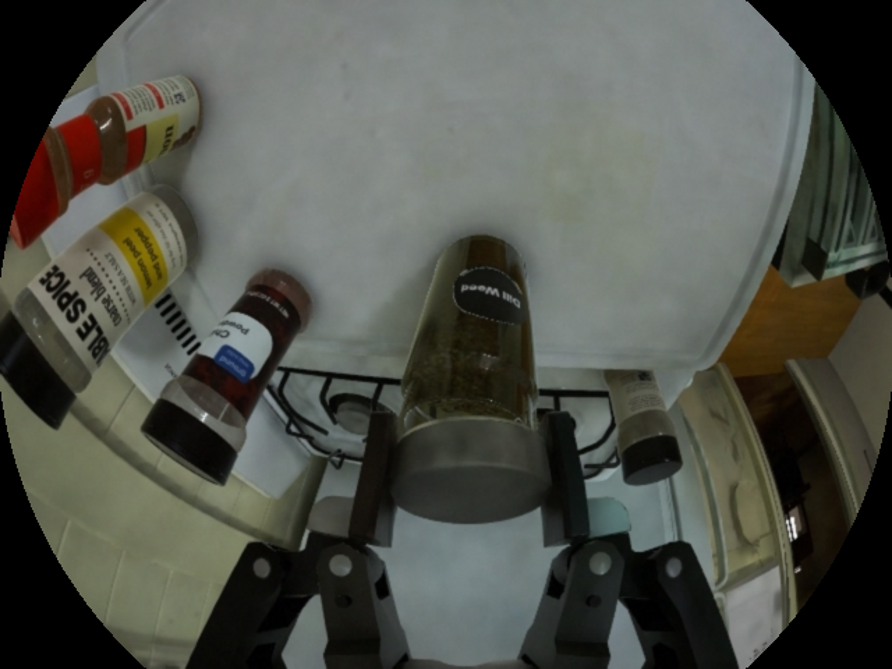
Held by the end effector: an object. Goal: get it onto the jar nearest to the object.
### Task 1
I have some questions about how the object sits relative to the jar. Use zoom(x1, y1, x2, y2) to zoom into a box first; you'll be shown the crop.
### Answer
zoom(350, 330, 590, 570)
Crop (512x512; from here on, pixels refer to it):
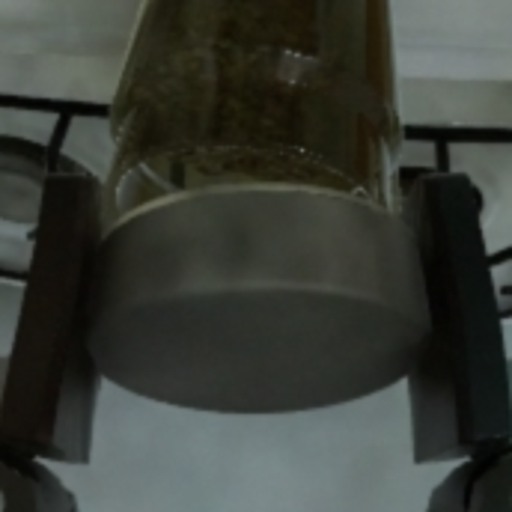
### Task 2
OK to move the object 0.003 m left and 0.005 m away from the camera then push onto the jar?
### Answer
Not yet. That move goes the wrong way. Tilt the object's rear end 6° left and 6° away from the camera, pivoting on its leading end. Shift the object 0.003 m left and 0.005 m towards the camera. Then push it straight on.
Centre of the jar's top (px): [244, 223]
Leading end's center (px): [256, 276]
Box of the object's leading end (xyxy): [93, 179, 421, 340]
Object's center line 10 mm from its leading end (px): [256, 342]
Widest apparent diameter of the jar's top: 287 px
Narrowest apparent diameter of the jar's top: 136 px
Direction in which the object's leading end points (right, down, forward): [0.04, -0.62, 0.79]
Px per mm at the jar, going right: 7.4
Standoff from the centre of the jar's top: 0.006 m
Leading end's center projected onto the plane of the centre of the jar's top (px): [260, 241]
